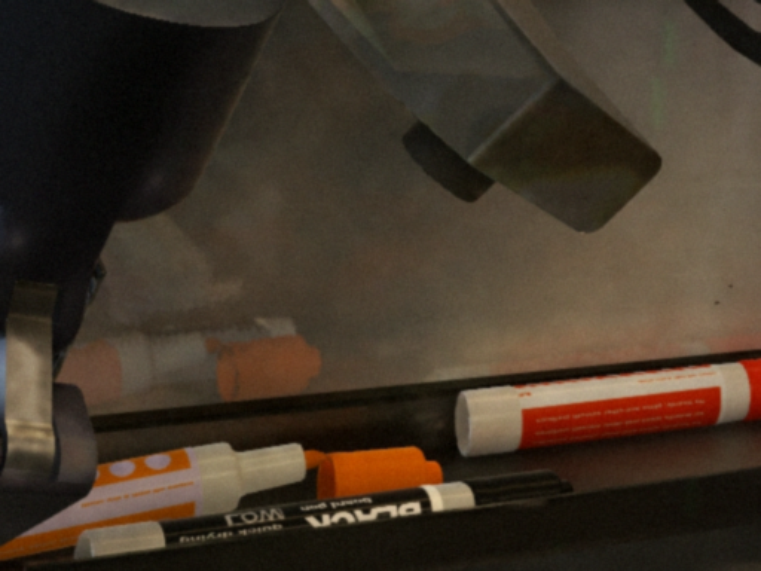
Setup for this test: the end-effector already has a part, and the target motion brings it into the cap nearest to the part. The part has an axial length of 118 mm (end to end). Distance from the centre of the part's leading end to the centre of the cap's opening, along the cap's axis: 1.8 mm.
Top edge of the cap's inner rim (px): (326, 461)
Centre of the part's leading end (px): (325, 456)
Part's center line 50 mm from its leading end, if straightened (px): (127, 461)
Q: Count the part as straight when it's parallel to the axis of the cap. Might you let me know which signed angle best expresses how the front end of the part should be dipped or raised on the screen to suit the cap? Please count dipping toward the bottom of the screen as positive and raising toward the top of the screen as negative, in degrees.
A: +6.5°
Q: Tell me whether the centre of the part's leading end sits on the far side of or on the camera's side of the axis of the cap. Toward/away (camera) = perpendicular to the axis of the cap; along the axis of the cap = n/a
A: Camera's side
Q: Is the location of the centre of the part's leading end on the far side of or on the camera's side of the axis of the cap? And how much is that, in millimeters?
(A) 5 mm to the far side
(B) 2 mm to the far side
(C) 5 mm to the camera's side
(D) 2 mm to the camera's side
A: C
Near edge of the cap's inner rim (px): (335, 488)
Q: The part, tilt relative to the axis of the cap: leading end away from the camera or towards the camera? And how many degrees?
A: Towards, 1.1 degrees
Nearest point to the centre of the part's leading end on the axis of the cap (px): (320, 489)
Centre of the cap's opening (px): (326, 488)
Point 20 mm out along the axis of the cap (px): (250, 491)
